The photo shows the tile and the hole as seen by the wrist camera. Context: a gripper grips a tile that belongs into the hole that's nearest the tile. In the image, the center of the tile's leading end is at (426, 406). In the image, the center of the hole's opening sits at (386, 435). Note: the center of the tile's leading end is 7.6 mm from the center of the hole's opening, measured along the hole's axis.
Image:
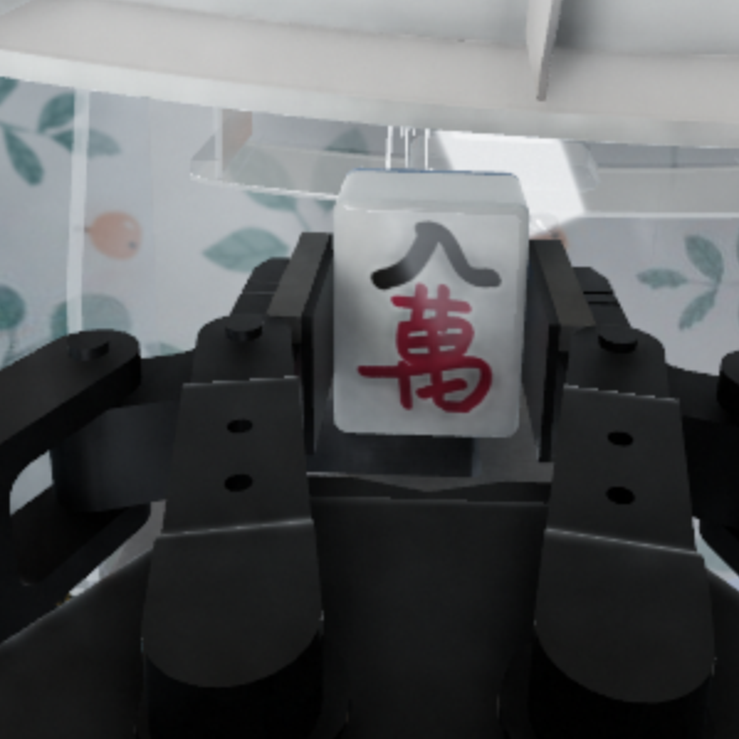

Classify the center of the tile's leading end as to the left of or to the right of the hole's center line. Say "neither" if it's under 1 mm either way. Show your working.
Leading end at (426, 406), hole at (386, 435)
Gap along the axis ≈ 7.6 mm
Pushed straight in, it lands at (425, 442)
Its miss has a component of 38.8 px right
Scale that way ≈ 5.3 px/mm
Offset = 38.8 / 5.3 = 7.3 mm
So: right

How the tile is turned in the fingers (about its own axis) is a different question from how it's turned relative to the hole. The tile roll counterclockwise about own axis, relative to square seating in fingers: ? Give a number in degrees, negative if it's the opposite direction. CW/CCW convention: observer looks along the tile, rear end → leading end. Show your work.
Across its leading end, its midline runs from (341, 404) to (512, 409)
Square in the fingers, that would run from (341, 404) to (512, 409)
So it's rolled about 0°
So: 0

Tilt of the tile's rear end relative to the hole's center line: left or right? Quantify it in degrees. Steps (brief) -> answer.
Leading end at (426, 406)
30 mm back along its center line: (430, 254)
If it were straight, that would be at (432, 256)
The difference has a component of 1.9 px left
At about 5.69 px/mm, that's 1.9 / 5.69 = 0.3 mm
Its rear end leans asin(0.3 / 30) = 1° that way, so its leading end points right
So: left, 1 degree

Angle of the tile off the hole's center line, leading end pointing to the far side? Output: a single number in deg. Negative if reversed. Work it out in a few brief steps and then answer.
Leading end at (426, 406)
30 mm back along its center line: (430, 254)
If it were straight, that would be at (432, 256)
The difference has a component of 2.0 px to the far side
At about 2.18 px/mm, that's 2.0 / 2.18 = 0.9 mm
Its rear end leans asin(0.9 / 30) = 2° that way, so its leading end points to the near side
So: -2

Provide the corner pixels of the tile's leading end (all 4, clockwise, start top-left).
(347, 376), (508, 381), (516, 441), (334, 435)

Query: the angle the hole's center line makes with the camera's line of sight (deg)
57 degrees

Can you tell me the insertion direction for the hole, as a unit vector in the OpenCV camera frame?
[-0.04, 0.95, 0.30]

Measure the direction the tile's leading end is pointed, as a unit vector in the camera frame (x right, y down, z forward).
[-0.02, 0.96, 0.27]

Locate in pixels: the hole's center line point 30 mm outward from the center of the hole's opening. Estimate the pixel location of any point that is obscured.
(390, 290)
